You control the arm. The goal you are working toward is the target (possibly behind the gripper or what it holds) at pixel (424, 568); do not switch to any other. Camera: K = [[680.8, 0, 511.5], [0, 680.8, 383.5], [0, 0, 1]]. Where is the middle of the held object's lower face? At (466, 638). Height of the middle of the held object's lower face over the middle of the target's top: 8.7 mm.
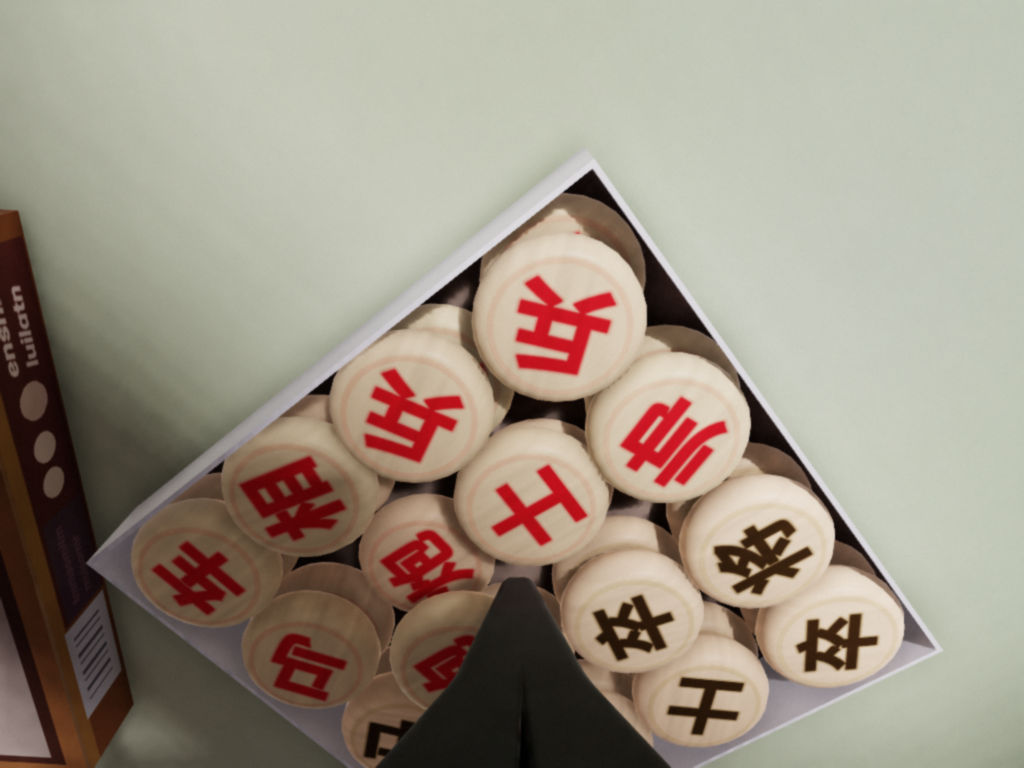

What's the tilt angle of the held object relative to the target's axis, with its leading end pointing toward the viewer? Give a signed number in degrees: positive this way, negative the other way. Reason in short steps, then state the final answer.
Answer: If it were straight, the held object would be seen about 45° from end-on
It's seen about 46° from end-on
Its tail end leans 46 - 45 = 1° away from the viewer, so its leading end points toward the viewer
Answer: 1
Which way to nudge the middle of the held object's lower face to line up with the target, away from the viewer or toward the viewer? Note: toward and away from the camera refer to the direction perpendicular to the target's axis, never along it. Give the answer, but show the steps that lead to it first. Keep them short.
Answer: Leading end at (466, 638), target at (424, 568)
Gap along the axis ≈ 8.7 mm
Pushed straight on, it lands at (469, 605)
Its miss has a component of 30.5 px away from the viewer
Scale that way ≈ 4.04 px/mm
Offset = 30.5 / 4.04 = 7.5 mm
Answer: toward
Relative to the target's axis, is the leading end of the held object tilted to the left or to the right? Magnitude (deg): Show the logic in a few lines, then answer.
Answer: Leading end at (466, 638)
10 mm back along its center line: (461, 682)
If it were straight, that would be at (462, 682)
The difference has a component of 0.0 px to the right
At about 5.81 px/mm, that's 0.0 / 5.81 = 0.0 mm
Its tail end leans asin(0.0 / 10) = 0° that way
Answer: 0°
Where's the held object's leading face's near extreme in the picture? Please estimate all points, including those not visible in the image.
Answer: (475, 586)
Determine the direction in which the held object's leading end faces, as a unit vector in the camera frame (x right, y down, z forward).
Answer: [0.02, -0.42, 0.91]
